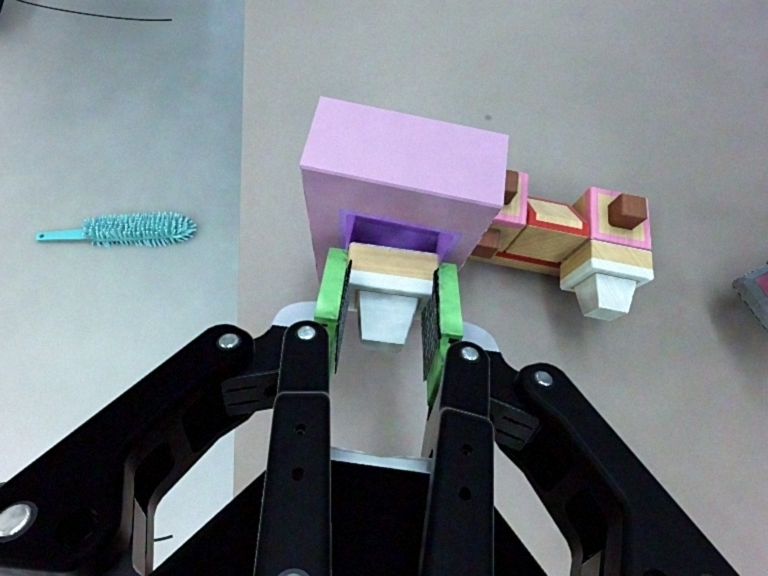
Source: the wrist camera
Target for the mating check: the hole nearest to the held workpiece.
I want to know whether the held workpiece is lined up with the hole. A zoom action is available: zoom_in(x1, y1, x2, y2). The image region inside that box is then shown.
zoom_in(320, 170, 520, 370)
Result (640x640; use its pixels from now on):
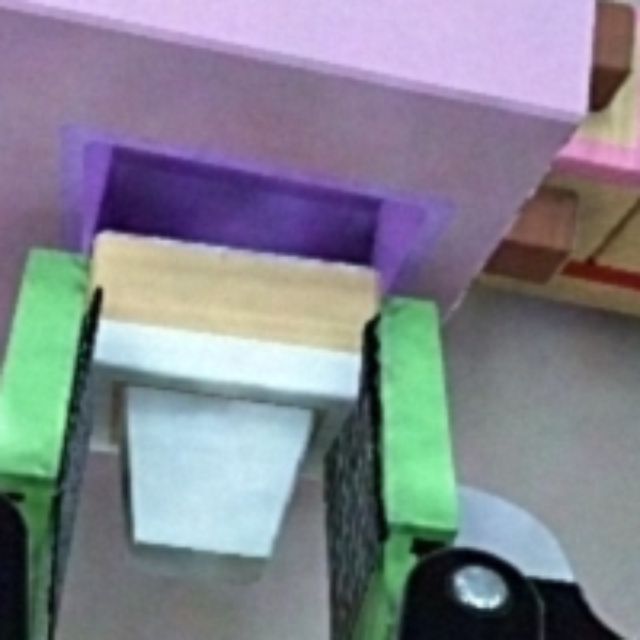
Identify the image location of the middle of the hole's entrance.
x=237, y=251
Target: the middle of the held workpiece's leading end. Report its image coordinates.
x=226, y=303
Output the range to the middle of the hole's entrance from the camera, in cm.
15.3 cm
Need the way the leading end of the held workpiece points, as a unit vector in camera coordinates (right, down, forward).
[0.11, -0.93, 0.35]
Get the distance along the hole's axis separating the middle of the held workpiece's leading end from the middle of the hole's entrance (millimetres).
5.3
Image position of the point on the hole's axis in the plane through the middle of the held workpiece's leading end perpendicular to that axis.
x=230, y=291
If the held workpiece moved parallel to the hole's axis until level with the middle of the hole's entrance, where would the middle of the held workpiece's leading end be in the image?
x=233, y=263
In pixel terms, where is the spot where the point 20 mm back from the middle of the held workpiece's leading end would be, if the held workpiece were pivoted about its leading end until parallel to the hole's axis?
x=197, y=461
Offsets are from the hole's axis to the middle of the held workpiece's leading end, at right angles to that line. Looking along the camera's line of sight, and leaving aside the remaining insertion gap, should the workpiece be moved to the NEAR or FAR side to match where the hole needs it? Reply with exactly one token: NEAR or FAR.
NEAR
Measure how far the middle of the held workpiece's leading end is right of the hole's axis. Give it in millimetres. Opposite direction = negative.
-0.2
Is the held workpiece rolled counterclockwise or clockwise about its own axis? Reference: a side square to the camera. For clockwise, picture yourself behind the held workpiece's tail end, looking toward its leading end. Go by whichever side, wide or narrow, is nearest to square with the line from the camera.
clockwise
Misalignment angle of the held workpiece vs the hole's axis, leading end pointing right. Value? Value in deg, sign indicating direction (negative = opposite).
-4
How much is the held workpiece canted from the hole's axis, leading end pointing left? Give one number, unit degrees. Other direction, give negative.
+4
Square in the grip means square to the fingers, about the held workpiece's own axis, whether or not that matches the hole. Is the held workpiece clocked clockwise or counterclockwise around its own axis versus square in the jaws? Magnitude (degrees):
0 degrees
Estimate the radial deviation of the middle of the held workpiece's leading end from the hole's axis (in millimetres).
3.4
